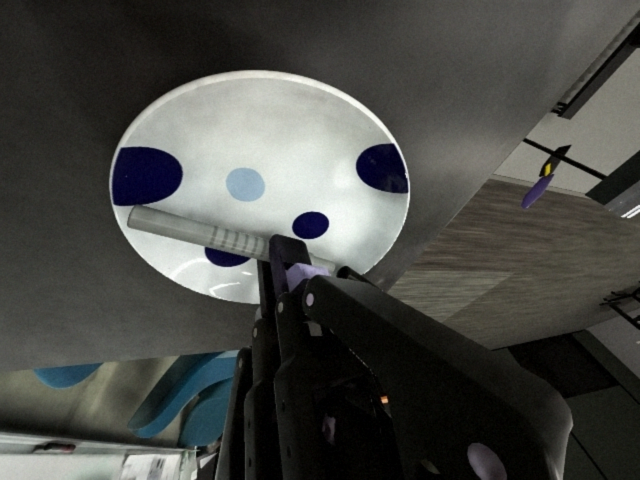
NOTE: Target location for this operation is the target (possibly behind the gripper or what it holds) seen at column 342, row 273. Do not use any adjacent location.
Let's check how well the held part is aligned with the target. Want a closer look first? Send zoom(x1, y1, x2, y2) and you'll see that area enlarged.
zoom(280, 210, 380, 310)
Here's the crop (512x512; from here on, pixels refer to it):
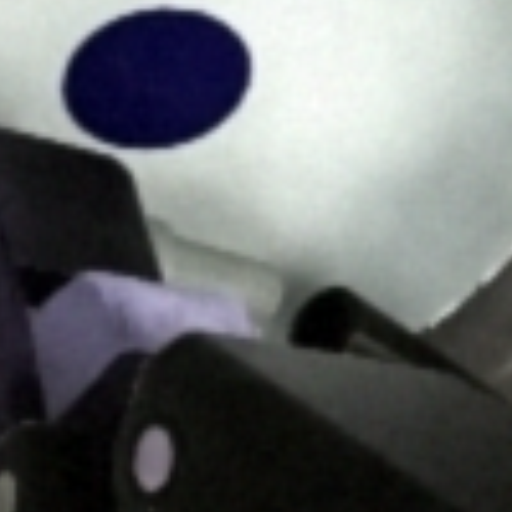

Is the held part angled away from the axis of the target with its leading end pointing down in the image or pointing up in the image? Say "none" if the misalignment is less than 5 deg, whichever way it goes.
Up

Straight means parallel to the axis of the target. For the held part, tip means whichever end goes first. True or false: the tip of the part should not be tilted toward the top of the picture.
True

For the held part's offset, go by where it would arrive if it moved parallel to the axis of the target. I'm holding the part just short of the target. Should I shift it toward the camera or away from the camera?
I should shift it toward the camera.

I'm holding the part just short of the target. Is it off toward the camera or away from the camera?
It's off away from the camera.
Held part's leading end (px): (260, 293)
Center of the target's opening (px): (321, 326)
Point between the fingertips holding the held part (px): (9, 197)
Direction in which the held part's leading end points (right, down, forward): [0.79, 0.27, 0.55]
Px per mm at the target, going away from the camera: 4.9
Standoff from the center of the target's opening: 0.67 cm
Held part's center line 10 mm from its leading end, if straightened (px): (207, 257)
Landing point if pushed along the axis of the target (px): (294, 316)
